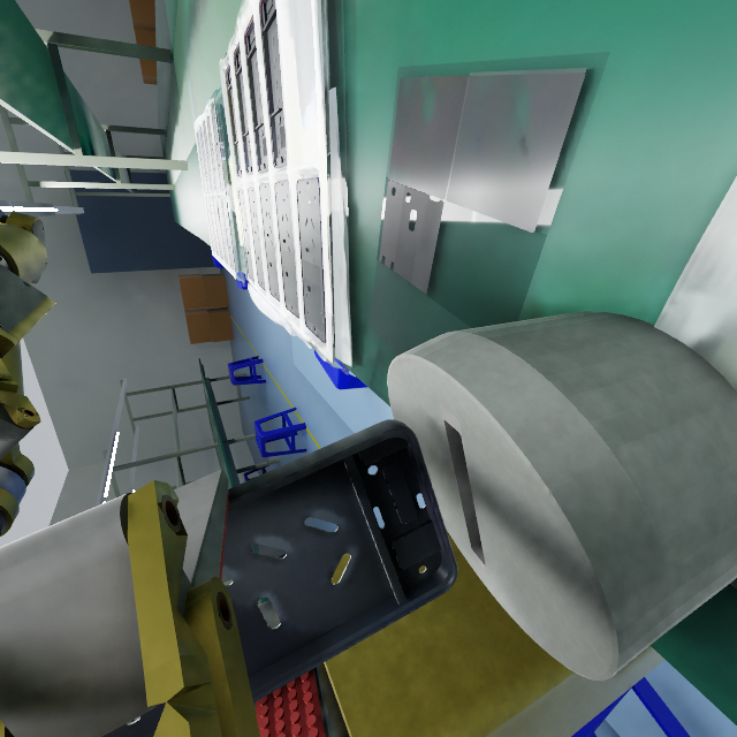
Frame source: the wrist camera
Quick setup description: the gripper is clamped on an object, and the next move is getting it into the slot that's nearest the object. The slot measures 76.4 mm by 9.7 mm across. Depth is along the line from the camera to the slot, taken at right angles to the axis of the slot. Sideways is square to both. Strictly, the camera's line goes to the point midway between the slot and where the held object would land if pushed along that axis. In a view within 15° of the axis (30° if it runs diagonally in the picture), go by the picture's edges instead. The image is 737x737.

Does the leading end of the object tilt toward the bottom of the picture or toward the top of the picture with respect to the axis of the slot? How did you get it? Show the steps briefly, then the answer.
Leading end at [434, 500]
50 mm back along its center line: [311, 564]
If it were straight, that would be at [314, 573]
The difference has a component of 9.5 px toward the top of the picture
At about 3.08 px/mm, that's 9.5 / 3.08 = 3.1 mm
Its back end leans asin(3.1 / 50) = 4° that way, so its leading end points toward the bottom of the picture
So: down

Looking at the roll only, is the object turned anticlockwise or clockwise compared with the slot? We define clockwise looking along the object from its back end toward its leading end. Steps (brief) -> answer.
Across its leading end, its midline runs from [410, 423] to [456, 569]
Matched to the slot, that would run from [421, 435] to [445, 553]
So it's rolled about 15° anticlockwise
So: anticlockwise

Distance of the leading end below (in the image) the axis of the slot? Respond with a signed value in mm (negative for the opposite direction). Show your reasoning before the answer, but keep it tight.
Leading end at [434, 500], slot at [466, 500]
Gap along the axis ≈ 10.8 mm
Pushed straight in, it lands at [458, 486]
Its miss has a component of 16.1 px toward the top of the picture
Scale that way ≈ 2.83 px/mm
Offset = 16.1 / 2.83 = 5.7 mm
So: -5.7
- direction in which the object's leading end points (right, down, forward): [0.90, -0.37, 0.22]
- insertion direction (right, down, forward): [0.88, -0.42, 0.23]
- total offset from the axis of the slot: 5.7 mm
